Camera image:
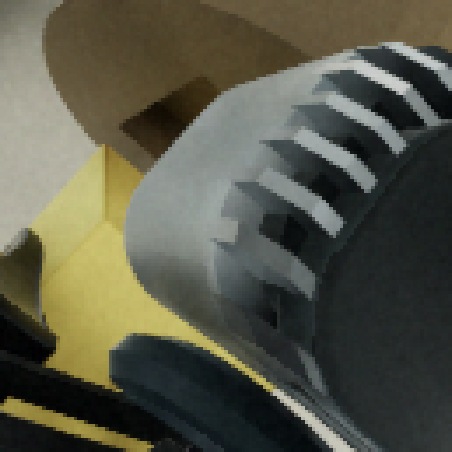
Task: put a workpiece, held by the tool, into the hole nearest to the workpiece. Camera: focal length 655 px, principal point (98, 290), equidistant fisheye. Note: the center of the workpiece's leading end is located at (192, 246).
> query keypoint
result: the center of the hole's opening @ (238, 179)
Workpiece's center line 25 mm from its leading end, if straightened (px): (138, 324)
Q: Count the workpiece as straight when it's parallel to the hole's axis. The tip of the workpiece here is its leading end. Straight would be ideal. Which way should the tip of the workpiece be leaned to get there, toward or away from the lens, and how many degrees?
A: Away from the lens, 29°
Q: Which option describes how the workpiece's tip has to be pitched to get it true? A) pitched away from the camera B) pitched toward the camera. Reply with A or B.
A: A
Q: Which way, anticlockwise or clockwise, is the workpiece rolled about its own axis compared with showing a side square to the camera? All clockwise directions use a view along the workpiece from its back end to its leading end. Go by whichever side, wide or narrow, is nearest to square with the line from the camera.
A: Clockwise
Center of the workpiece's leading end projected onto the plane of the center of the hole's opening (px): (238, 179)
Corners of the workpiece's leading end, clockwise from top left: (104, 141), (250, 264), (295, 373), (103, 218)
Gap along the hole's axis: 22.6 mm
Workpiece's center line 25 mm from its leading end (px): (128, 309)
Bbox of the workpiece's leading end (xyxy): [103, 141, 295, 373]
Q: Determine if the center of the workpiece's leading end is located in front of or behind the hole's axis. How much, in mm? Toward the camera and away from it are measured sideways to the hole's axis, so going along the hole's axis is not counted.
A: Hard to tell from this view: probably between 2.0 mm in front and 9.0 mm behind. I'd look again from closer, or from another side.
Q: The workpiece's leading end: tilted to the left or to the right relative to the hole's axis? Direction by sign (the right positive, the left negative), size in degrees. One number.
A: +10
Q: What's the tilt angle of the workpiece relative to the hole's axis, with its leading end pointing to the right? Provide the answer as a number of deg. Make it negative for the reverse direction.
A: +10
